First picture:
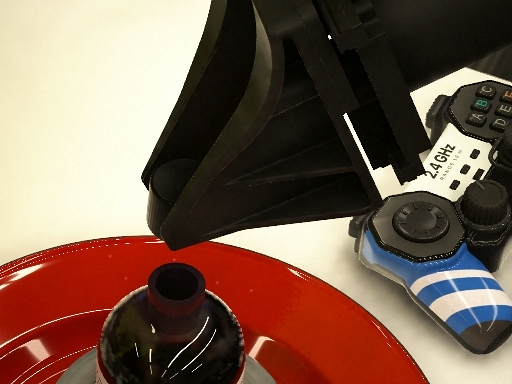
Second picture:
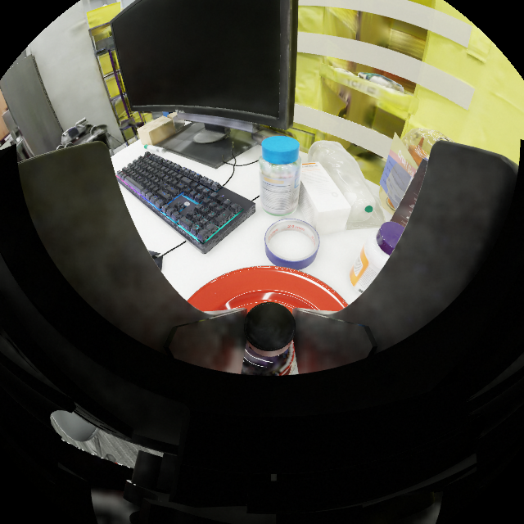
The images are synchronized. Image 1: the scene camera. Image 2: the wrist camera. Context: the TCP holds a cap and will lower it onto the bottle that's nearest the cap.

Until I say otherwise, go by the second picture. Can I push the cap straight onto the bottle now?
No. Shift the cap 8.1 mm to the left and 2.9 mm toward the top of the picture. Then slide it straight on.
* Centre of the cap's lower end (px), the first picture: [181, 220]
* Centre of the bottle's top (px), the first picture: [176, 283]
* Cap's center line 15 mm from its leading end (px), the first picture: [184, 191]
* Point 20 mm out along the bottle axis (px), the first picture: [179, 248]
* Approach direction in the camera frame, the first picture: [-0.08, 0.70, 0.71]
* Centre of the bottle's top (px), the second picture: [257, 339]
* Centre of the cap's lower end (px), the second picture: [269, 334]
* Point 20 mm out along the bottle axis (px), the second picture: [256, 332]
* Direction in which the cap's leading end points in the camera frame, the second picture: [0.03, 0.54, 0.84]
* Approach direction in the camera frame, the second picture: [0.03, 0.55, 0.83]
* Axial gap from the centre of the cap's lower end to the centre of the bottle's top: 26.0 mm
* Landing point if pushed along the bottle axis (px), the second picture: [269, 343]
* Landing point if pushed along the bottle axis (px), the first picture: [178, 267]
